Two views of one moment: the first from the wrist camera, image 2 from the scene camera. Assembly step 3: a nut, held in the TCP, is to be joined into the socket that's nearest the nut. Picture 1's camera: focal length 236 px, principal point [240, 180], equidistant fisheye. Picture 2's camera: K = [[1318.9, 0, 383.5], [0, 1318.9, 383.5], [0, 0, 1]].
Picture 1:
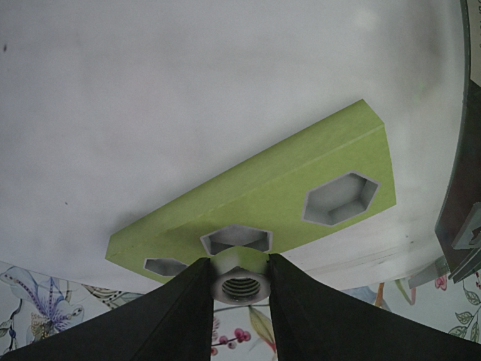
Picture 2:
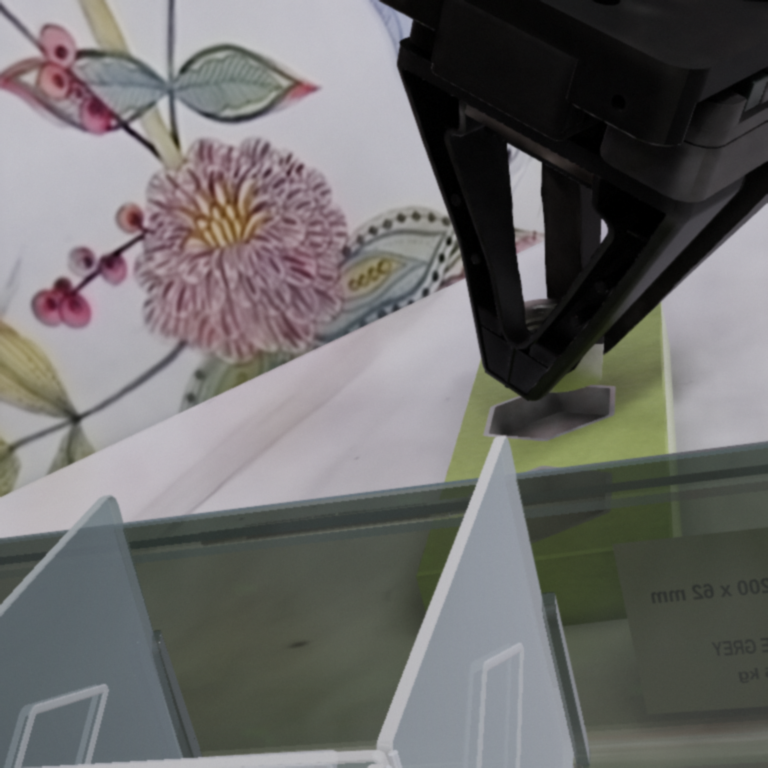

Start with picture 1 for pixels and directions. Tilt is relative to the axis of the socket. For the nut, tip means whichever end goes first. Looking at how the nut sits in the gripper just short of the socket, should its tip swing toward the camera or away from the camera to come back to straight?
Its tip should swing 17° toward the camera.
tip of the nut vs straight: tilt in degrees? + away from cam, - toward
+17°
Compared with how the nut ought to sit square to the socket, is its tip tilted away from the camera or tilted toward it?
Away from the camera
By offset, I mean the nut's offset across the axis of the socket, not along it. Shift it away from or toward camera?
Away
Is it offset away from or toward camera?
Toward
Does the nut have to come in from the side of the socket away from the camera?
No
